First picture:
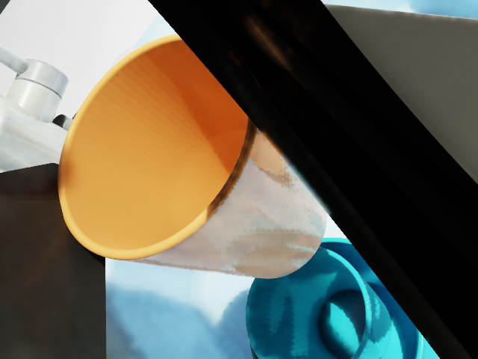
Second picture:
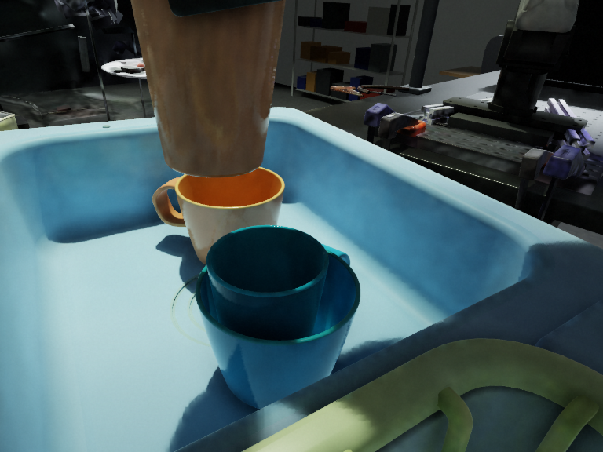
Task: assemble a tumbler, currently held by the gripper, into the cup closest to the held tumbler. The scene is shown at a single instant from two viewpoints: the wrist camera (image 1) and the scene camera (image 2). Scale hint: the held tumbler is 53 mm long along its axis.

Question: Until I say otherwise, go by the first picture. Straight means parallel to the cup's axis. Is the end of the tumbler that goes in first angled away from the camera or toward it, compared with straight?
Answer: away

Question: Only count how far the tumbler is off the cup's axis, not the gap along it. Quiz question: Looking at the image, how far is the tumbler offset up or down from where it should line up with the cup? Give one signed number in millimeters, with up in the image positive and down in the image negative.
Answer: +19 mm

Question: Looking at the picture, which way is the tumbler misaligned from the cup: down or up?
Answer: Up
